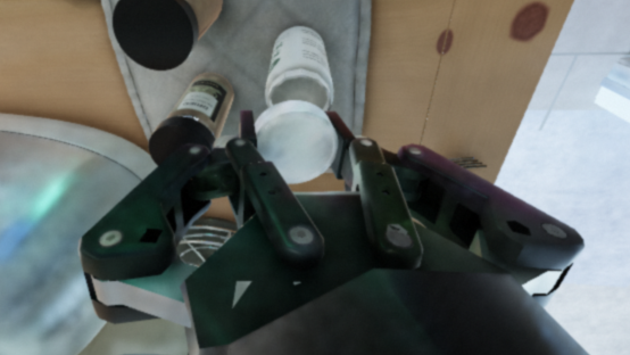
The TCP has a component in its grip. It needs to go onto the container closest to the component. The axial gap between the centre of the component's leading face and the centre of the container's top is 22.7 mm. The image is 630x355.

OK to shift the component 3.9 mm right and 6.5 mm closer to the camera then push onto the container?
No. Tilt the component's back end 9.1° left and 3.2° farther from the camera, pivoting on its leading end. Then make that move, and guide it straight on.

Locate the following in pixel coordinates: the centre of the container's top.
(298, 104)

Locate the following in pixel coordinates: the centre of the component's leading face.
(291, 137)

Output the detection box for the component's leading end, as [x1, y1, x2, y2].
[251, 100, 332, 169]

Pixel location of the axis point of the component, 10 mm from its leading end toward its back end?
(294, 147)

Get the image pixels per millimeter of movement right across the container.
1.8

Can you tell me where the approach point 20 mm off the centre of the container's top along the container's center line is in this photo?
(299, 123)

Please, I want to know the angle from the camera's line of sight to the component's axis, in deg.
32.6°

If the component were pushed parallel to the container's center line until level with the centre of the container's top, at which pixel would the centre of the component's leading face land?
(291, 114)
